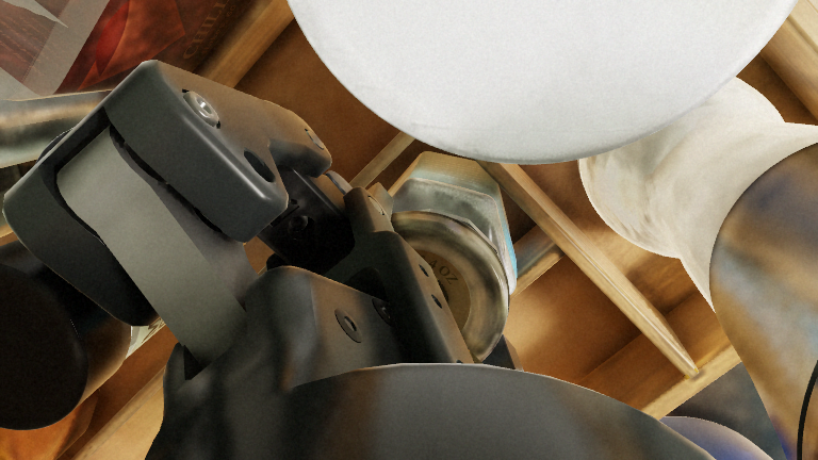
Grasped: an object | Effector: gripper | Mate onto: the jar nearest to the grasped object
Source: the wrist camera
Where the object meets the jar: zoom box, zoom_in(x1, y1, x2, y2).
zoom_in(320, 110, 660, 450)
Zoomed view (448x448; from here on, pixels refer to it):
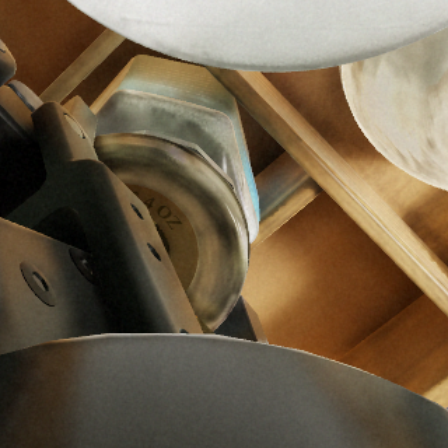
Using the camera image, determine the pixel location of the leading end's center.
[130, 244]
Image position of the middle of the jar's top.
[144, 231]
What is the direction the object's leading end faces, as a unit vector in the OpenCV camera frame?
[0.13, -0.33, 0.94]
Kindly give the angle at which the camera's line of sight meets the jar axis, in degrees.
22.0 deg
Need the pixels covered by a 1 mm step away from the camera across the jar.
4.2
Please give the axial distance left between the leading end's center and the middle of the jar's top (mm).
8.9 mm
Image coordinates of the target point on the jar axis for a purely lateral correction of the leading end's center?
[140, 246]
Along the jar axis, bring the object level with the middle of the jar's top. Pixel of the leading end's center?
[134, 229]
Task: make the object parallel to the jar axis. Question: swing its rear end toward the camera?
yes
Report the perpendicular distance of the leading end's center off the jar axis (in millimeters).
2.1 mm
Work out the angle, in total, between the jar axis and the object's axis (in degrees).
2.8 deg
